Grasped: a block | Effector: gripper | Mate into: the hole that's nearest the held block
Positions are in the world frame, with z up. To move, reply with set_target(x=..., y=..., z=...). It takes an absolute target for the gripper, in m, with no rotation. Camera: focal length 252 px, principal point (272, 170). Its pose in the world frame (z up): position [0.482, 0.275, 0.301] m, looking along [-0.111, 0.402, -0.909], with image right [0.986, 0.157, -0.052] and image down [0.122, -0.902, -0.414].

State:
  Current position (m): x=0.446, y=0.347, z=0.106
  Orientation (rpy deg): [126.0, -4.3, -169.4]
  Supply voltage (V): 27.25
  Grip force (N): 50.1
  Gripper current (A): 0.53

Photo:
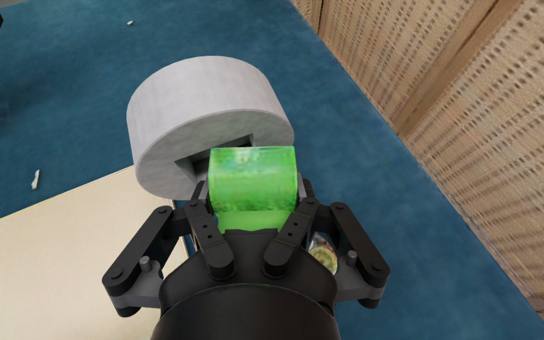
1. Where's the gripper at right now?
x=0.446, y=0.347, z=0.106
